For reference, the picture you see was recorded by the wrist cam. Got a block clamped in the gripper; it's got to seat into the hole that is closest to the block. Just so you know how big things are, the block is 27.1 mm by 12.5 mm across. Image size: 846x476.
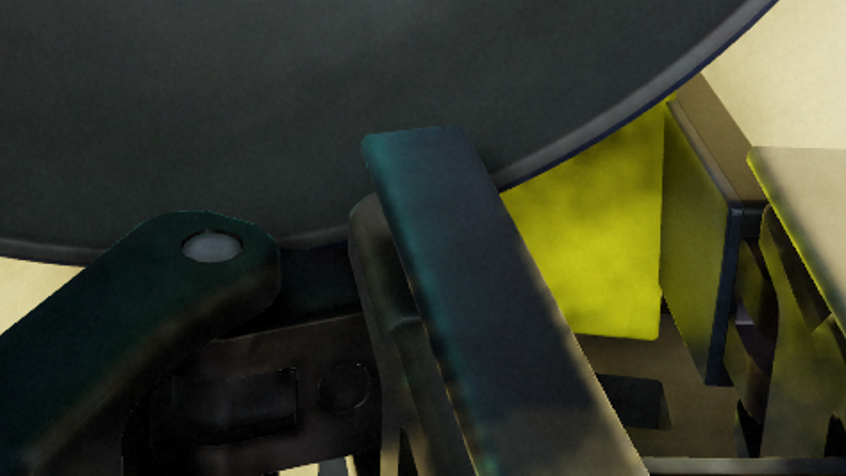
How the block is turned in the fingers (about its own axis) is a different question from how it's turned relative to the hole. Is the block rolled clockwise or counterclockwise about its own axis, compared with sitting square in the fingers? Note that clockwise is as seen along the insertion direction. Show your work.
Across its leading end, its midline runs from [433, 303] to [654, 324]
Square in the fingers, that would run from [433, 309] to [651, 318]
So it's rolled about 10° clockwise
Answer: Clockwise
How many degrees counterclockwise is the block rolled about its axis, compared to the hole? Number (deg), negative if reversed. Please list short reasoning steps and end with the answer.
Across its leading end, its midline runs from [433, 303] to [654, 324]
Matched to the hole, that would run from [433, 302] to [654, 325]
So it's rolled about 0°
Answer: 0
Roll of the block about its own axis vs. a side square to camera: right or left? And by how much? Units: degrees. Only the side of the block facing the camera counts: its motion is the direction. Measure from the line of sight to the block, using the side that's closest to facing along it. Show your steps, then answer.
Across its leading end, its midline runs from [433, 303] to [654, 324]
Square to the camera, that would run from [433, 302] to [654, 325]
So it's rolled about 1° right
Answer: Right, 1°
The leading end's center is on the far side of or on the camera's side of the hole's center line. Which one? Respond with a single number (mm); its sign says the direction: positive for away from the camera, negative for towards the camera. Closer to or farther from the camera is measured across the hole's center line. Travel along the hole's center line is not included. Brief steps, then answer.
Leading end at [542, 313], hole at [539, 390]
Gap along the axis ≈ 7.4 mm
Pushed straight in, it lands at [538, 372]
Its miss has a component of 18.6 px away from the camera
Scale that way ≈ 3.1 px/mm
Offset = 18.6 / 3.1 = 6.0 mm
Answer: +6.0
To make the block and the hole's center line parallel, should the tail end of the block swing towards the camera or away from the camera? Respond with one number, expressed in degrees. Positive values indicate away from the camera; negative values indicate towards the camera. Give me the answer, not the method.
+1
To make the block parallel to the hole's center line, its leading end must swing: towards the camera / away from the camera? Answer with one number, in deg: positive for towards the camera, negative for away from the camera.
+1
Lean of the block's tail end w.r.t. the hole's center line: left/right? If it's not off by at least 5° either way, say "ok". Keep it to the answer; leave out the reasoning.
ok
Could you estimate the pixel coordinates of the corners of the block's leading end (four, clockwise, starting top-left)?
[437, 286], [650, 307], [658, 343], [429, 320]
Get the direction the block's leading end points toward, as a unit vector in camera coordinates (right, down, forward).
[-0.05, 0.99, 0.10]
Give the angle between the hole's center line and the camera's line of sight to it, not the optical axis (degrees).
68°
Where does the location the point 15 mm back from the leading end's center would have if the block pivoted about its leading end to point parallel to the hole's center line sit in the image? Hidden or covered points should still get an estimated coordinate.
[550, 194]
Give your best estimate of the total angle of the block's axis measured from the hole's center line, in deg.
1°
